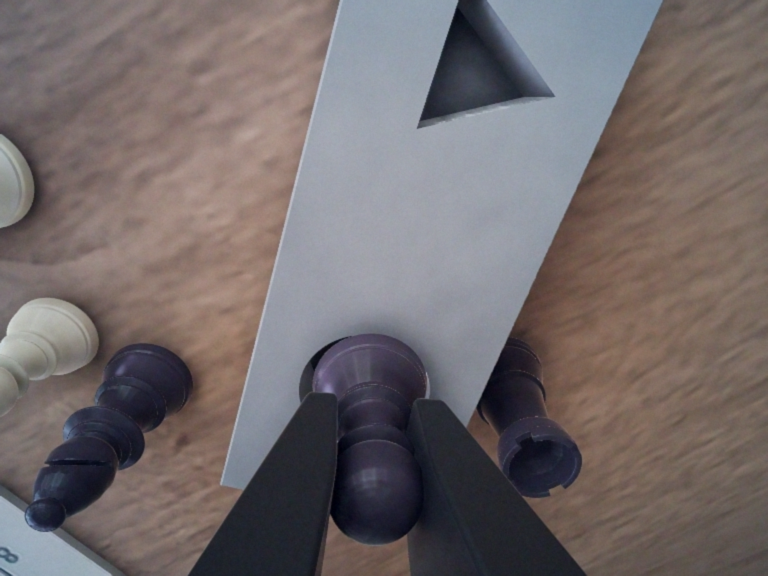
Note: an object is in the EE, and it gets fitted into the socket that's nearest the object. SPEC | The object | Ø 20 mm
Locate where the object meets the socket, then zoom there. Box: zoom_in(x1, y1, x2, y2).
zoom_in(150, 196, 530, 576)
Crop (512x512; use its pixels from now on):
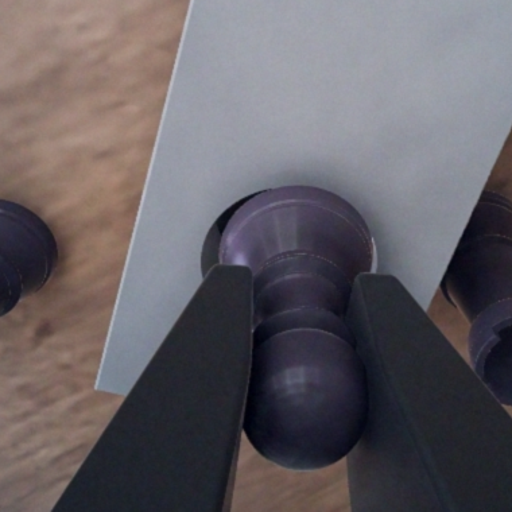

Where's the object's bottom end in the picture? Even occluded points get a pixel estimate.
(296, 254)

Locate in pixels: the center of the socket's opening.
(289, 265)

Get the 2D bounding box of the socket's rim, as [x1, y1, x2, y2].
[200, 187, 376, 336]

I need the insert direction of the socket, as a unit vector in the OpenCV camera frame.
[-0.03, -0.37, 0.93]

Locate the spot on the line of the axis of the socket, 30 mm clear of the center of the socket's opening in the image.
(286, 449)

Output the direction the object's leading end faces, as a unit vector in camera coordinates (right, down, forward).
[-0.05, -0.32, 0.94]

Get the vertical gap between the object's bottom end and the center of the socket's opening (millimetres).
3 mm

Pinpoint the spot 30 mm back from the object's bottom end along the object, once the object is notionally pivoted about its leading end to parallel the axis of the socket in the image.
(297, 446)

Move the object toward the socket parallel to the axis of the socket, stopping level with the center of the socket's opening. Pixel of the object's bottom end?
(296, 241)

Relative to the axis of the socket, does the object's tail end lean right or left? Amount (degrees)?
right, 1°

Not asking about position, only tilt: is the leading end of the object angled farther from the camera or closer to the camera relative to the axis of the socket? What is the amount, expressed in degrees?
farther, 3°

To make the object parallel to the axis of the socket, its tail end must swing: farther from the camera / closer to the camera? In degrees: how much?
farther, 3°

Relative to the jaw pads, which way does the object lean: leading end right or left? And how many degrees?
right, 2°

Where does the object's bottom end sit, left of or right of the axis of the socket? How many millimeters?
right, 1 mm

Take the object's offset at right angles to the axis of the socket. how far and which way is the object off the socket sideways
1 mm right

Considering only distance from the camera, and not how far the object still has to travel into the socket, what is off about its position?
It is too close to the camera
